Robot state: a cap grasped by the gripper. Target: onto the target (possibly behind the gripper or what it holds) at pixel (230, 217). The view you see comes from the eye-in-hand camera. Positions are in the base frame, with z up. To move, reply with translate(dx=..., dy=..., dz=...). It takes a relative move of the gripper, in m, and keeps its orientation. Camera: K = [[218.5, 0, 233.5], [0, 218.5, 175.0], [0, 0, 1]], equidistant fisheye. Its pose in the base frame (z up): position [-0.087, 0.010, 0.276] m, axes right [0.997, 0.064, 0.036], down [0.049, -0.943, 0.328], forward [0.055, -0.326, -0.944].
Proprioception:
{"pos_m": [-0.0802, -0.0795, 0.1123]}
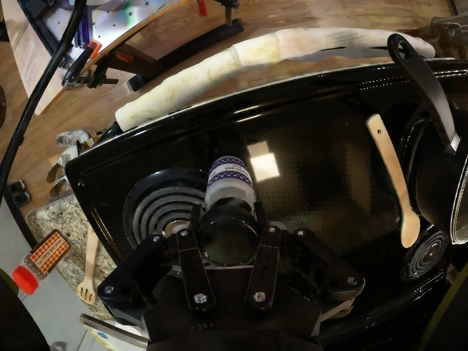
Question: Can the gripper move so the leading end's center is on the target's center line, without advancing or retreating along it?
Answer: translate(dx=0.0018, dy=0.0083, dz=0.0000)
